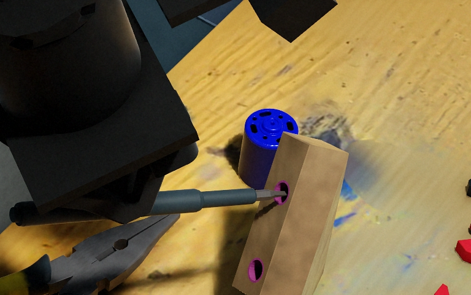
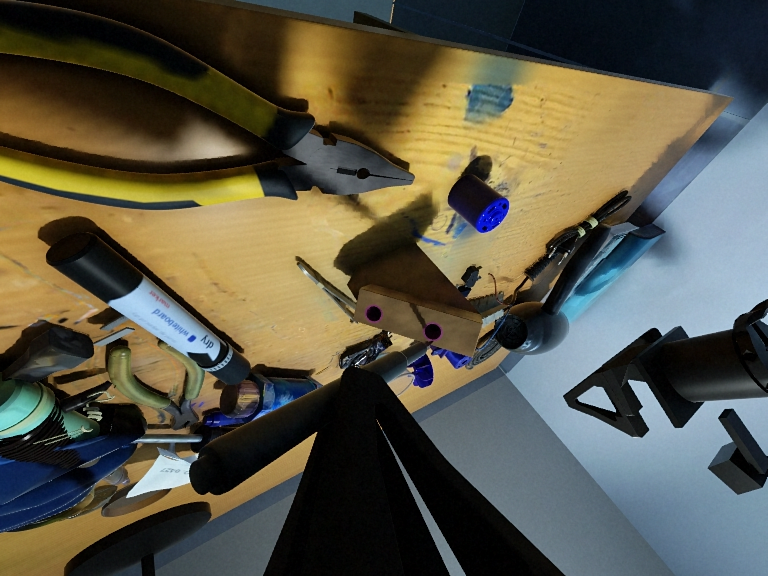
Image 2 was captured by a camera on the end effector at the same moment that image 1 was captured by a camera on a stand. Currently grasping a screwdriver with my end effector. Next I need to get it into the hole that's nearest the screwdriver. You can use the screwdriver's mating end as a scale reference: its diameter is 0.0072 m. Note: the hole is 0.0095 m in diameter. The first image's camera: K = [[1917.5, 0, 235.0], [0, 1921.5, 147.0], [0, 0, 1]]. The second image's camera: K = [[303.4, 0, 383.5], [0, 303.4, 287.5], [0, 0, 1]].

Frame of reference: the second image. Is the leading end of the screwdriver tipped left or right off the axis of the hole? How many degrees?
14° right
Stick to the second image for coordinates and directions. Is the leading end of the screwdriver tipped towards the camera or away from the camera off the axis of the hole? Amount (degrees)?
1° away
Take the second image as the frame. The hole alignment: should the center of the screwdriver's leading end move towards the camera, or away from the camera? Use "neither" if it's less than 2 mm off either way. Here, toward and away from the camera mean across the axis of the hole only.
towards
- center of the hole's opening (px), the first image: (281, 192)
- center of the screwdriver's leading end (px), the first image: (285, 193)
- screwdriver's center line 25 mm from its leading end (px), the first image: (238, 197)
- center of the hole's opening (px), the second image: (432, 331)
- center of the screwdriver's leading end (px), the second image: (432, 342)
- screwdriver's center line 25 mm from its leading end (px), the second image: (416, 351)
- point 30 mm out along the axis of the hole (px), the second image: (426, 348)
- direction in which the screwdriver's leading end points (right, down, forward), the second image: [0.47, -0.03, 0.88]
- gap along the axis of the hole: 2.1 mm
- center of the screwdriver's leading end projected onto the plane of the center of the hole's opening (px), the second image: (432, 341)
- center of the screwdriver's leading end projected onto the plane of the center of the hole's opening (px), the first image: (289, 194)
